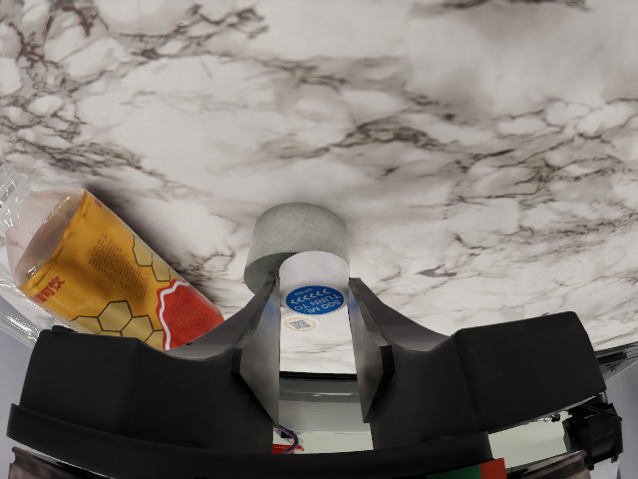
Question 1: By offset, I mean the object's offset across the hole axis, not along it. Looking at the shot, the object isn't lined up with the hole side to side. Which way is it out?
Right
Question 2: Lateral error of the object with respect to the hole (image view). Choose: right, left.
Right
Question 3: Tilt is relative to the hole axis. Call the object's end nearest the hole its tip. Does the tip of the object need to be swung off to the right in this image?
Yes.
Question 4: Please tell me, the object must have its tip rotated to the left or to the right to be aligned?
To the right.
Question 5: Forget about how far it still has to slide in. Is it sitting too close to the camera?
Yes
